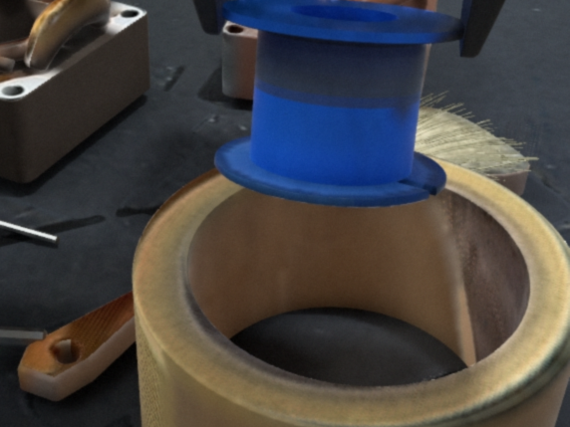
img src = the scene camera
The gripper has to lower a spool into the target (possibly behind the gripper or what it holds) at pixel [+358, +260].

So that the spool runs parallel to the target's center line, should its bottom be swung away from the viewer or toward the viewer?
away
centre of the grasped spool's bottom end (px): (329, 170)
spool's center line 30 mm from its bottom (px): (343, 32)
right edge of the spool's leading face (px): (446, 181)
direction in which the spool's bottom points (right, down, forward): [-0.07, 0.94, 0.32]
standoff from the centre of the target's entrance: 24.8 mm
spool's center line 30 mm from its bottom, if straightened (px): (340, 45)
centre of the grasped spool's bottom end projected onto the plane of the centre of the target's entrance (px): (321, 258)
